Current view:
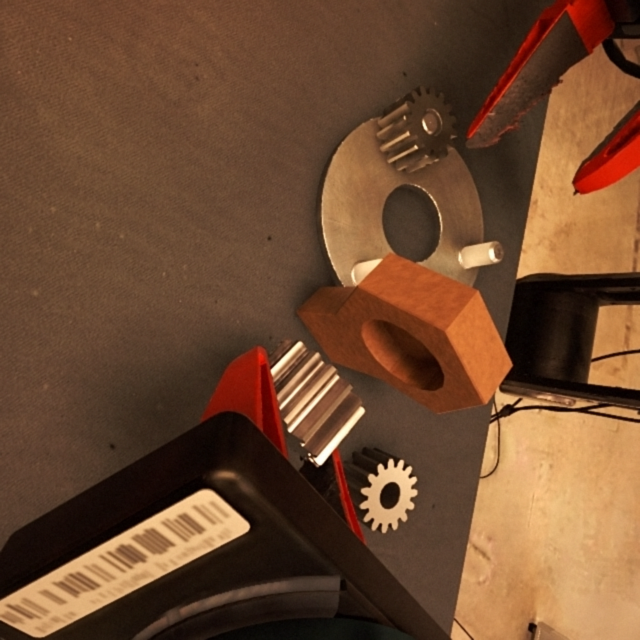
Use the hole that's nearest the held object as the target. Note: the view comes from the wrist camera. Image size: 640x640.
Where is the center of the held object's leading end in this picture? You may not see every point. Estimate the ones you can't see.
[321, 377]
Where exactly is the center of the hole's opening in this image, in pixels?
[400, 356]
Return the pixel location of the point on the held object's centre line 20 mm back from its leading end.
[286, 415]
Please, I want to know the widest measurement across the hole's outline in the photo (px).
100 px
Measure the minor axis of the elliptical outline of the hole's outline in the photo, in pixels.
43 px
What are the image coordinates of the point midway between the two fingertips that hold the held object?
[290, 398]
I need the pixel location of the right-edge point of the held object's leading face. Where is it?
[363, 414]
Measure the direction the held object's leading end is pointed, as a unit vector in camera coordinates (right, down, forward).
[0.65, -0.66, 0.37]
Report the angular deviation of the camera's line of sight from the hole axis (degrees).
64 degrees
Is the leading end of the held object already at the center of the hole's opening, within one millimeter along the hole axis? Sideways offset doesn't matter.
No
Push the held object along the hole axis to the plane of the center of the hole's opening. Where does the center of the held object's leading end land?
[375, 318]
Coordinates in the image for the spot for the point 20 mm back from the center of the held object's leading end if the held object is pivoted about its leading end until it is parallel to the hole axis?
[286, 415]
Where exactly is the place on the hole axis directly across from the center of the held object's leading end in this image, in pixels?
[351, 414]
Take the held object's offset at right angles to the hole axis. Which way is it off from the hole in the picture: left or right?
Left
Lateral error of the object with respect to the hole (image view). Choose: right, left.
Left
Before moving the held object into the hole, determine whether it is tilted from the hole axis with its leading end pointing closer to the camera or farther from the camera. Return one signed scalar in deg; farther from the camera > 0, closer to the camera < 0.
0
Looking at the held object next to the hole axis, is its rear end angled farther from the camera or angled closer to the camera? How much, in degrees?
0 degrees
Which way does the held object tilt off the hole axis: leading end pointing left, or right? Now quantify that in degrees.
0 degrees
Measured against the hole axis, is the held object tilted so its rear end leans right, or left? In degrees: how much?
0 degrees
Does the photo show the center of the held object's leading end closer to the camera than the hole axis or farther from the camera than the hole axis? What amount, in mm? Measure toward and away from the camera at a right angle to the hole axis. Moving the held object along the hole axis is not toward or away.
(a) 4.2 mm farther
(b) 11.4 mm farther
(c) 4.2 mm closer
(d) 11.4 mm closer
d
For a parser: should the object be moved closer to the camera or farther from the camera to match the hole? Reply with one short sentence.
It should be moved farther from the camera.
